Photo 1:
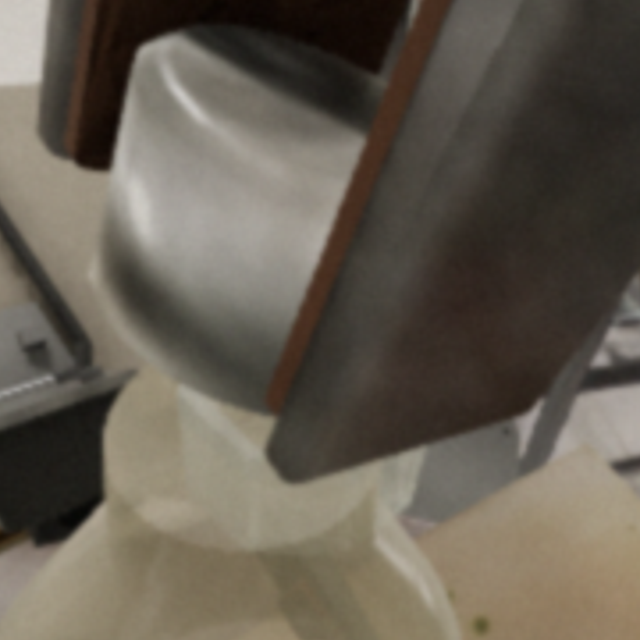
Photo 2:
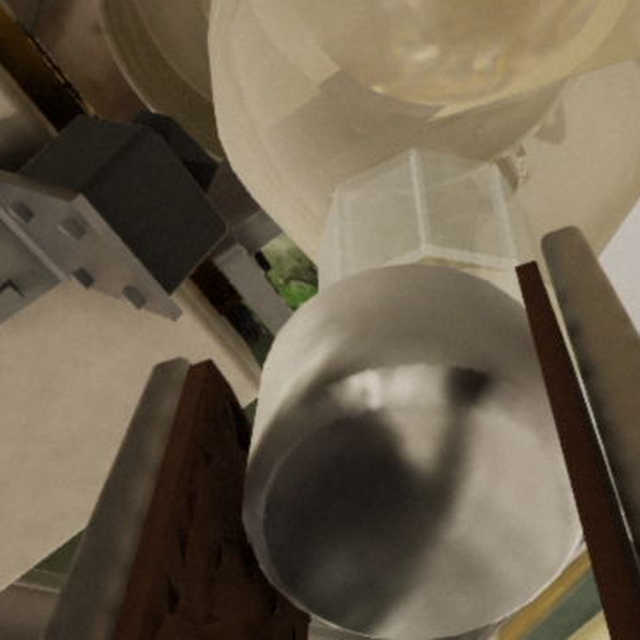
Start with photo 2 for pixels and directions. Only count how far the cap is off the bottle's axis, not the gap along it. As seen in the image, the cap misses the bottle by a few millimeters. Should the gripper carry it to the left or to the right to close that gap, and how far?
To the right, 3 mm

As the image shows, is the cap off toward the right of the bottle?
No

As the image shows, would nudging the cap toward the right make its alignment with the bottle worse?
No

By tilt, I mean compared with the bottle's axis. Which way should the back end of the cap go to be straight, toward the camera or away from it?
Away from the camera, by 15°.

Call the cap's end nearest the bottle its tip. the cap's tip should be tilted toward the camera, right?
yes

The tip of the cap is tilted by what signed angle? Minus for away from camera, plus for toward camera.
-15°

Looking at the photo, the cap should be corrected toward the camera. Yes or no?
Yes

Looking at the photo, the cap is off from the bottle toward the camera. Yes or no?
No

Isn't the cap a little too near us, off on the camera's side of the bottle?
No
